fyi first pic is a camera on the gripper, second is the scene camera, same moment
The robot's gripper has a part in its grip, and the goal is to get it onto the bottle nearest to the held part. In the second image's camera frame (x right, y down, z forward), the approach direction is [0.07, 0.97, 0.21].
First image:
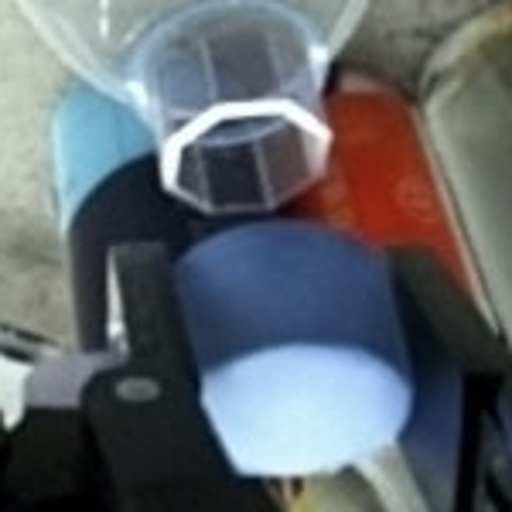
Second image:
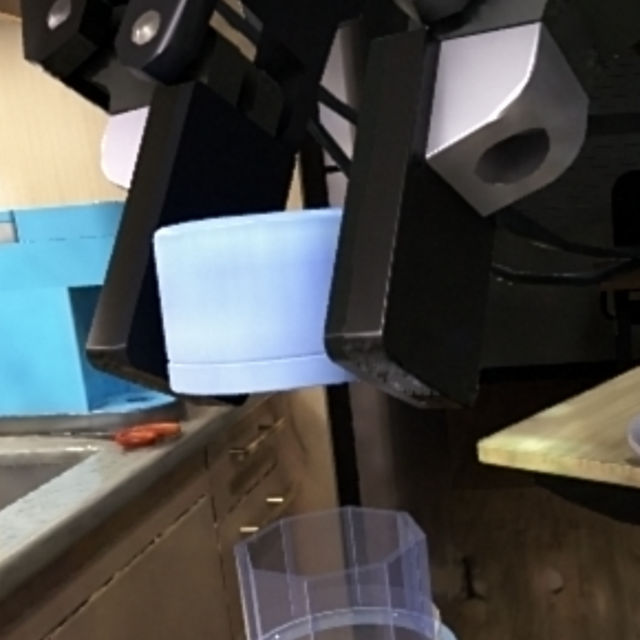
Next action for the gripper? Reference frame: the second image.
Tilt the part's rear end 5 degrees toward the viewer, pivoting on its leading end. Then guide it straight on.
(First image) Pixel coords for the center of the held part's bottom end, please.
(273, 295)
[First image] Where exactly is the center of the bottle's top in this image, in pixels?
(246, 160)
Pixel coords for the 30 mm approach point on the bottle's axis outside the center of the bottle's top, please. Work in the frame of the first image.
(285, 338)
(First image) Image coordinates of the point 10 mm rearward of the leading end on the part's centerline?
(283, 357)
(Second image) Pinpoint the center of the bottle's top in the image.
(329, 540)
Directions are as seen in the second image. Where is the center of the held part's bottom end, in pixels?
(301, 373)
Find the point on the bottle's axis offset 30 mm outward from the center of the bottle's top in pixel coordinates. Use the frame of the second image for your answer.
(302, 308)
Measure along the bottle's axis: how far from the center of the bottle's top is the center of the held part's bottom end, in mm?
22.3 mm
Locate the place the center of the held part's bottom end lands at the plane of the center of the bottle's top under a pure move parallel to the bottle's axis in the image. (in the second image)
(321, 545)
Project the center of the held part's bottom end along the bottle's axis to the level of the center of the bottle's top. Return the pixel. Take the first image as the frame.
(244, 168)
